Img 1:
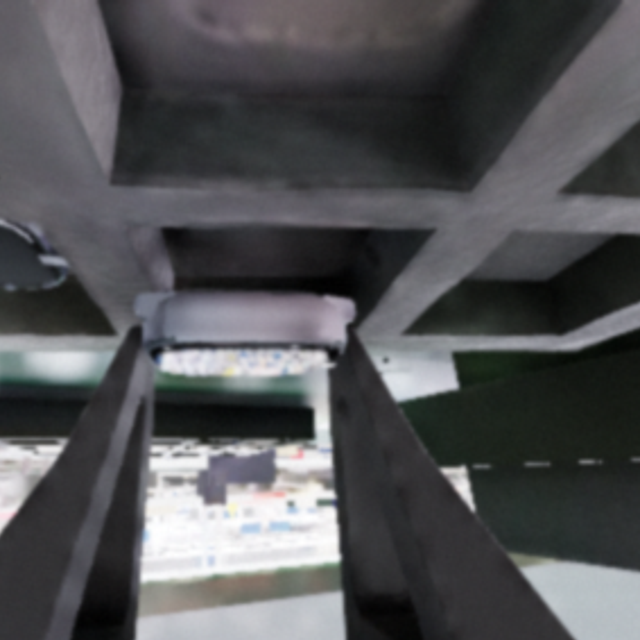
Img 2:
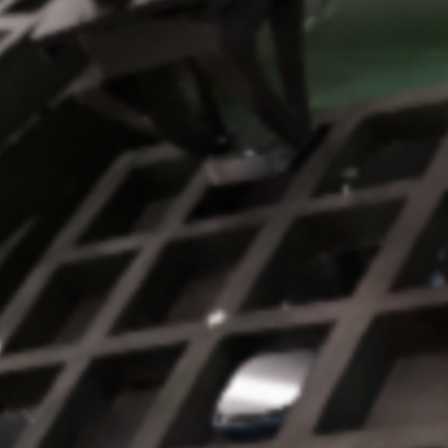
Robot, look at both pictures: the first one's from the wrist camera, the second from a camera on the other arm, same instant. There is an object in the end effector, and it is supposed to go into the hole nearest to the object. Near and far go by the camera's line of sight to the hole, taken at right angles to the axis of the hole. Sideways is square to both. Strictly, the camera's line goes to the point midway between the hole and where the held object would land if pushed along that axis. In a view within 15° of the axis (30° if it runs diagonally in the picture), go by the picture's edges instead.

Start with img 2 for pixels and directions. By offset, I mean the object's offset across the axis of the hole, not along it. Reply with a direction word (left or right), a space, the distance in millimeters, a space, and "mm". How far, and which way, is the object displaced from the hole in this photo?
right 5.6 mm
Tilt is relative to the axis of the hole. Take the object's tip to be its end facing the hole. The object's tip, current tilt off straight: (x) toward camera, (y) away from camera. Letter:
x
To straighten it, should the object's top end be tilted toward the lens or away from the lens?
Toward the lens, 4 degrees.
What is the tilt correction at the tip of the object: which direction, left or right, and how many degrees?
Right, 3°
